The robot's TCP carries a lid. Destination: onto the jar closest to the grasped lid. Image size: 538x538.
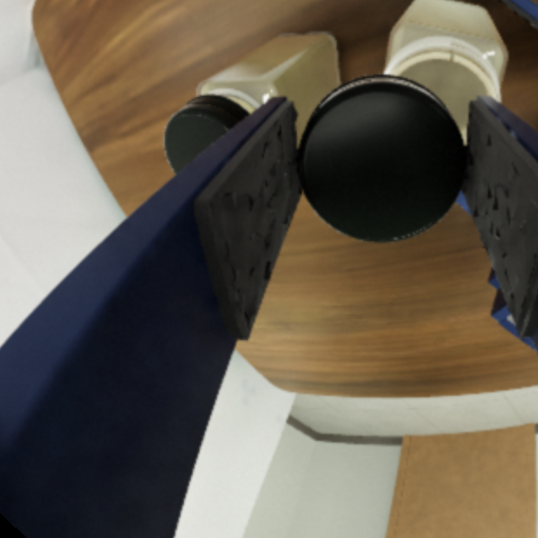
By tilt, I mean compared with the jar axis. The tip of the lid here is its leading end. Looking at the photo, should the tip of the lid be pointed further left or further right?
It should be pointed further right.
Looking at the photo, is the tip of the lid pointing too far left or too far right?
It's pointing too far left.
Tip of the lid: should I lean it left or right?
Right.
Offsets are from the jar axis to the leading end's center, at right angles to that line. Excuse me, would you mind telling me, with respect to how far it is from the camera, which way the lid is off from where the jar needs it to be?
Too far from the camera
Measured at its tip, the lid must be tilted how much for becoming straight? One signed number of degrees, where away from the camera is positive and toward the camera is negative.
-16°
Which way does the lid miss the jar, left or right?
left
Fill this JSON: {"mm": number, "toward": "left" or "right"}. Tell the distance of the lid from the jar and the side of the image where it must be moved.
{"mm": 12.5, "toward": "right"}
